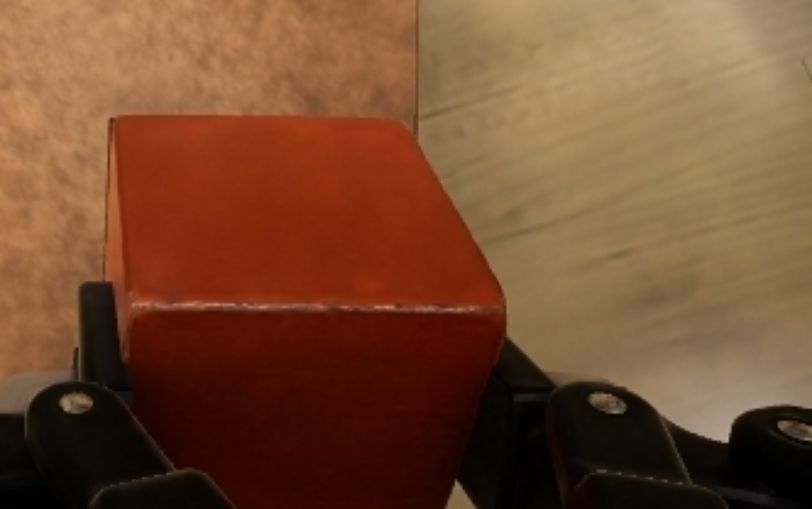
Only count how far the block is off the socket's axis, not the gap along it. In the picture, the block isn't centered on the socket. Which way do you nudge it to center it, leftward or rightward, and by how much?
Leftward, 3.8 mm

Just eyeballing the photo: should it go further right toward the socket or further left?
It should go further left.

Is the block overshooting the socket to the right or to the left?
right

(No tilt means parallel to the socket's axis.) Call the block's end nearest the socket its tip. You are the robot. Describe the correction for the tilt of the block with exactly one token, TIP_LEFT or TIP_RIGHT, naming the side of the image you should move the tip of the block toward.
TIP_RIGHT

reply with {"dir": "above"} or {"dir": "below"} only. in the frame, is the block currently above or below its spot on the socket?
{"dir": "above"}

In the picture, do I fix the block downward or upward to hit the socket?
Fix it downward in the picture.

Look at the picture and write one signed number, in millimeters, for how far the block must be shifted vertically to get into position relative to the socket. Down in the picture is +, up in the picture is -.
+1.3 mm

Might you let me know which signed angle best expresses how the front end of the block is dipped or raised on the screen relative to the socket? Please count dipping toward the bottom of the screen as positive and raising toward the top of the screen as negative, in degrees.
-36°
